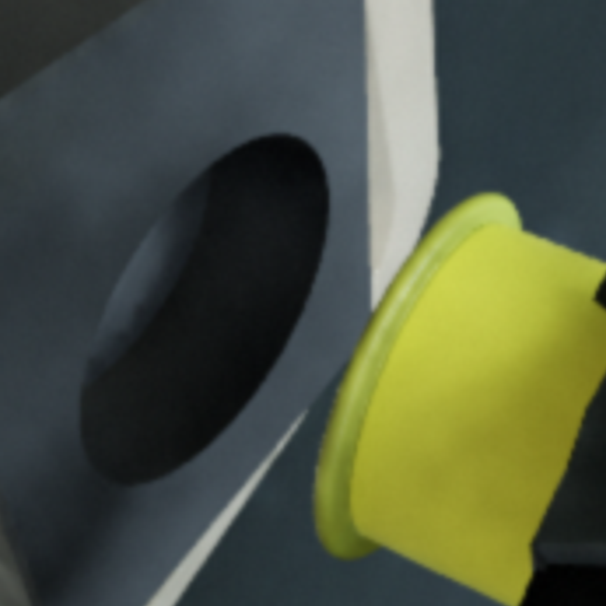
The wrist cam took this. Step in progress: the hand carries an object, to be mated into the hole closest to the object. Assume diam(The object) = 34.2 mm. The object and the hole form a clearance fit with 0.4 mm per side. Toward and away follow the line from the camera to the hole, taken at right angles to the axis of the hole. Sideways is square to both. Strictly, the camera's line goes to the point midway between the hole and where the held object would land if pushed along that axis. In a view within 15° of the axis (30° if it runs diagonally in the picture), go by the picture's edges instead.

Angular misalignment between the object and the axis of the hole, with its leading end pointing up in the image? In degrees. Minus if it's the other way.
-1
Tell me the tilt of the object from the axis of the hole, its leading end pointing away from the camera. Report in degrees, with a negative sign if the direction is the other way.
1
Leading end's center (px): (421, 367)
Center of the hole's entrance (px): (220, 306)
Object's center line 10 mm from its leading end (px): (519, 409)
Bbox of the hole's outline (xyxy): [79, 134, 329, 484]
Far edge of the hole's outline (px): (290, 337)
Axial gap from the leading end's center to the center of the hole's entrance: 21.1 mm
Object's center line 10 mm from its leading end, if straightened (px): (518, 411)
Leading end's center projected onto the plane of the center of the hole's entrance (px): (231, 280)
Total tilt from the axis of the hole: 1 deg
